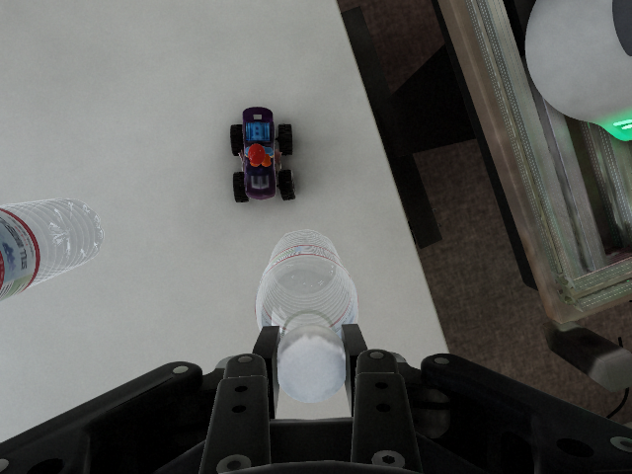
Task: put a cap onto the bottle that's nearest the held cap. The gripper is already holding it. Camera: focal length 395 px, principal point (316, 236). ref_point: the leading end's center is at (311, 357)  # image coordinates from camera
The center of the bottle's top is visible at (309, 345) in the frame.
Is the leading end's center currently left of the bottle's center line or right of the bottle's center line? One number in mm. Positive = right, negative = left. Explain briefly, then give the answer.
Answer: Leading end at (311, 357), bottle at (309, 345)
Gap along the axis ≈ 26.5 mm
Pushed straight on, it lands at (309, 331)
Its miss has a component of 1.0 px right
Scale that way ≈ 2.13 px/mm
Offset = 1.0 / 2.13 = 0.5 mm
So: 0.5
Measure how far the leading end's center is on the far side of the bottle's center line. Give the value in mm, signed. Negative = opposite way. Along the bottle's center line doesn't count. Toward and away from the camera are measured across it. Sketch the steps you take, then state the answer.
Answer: Leading end at (311, 357), bottle at (309, 345)
Gap along the axis ≈ 26.5 mm
Pushed straight on, it lands at (309, 331)
Its miss has a component of 13.5 px towards the camera
Scale that way ≈ 2.01 px/mm
Offset = 13.5 / 2.01 = 6.7 mm
So: -6.7
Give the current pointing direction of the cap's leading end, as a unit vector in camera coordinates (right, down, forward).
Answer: [-0.03, -0.09, 1.00]
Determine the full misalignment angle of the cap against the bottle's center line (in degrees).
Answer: 4°
